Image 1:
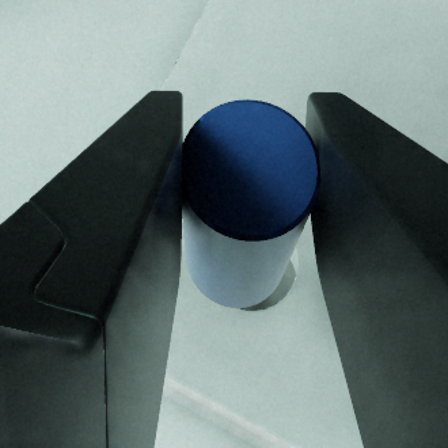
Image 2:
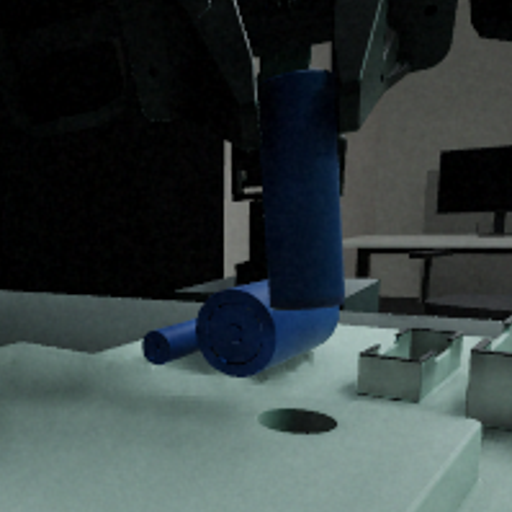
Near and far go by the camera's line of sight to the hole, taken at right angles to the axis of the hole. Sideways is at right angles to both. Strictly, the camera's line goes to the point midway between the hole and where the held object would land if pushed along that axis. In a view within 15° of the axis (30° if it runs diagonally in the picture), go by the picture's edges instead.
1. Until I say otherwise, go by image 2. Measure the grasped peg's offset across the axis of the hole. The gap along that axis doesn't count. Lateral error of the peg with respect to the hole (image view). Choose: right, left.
Right
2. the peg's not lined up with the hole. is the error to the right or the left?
to the right
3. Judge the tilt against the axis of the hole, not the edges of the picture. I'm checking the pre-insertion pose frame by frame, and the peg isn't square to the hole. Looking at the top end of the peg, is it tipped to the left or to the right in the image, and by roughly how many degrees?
To the left, about 5°
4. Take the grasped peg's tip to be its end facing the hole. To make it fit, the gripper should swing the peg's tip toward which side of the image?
Left
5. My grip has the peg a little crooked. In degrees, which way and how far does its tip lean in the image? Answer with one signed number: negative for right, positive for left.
-5°
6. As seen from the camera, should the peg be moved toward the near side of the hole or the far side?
near
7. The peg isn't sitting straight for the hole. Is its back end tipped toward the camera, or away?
Away
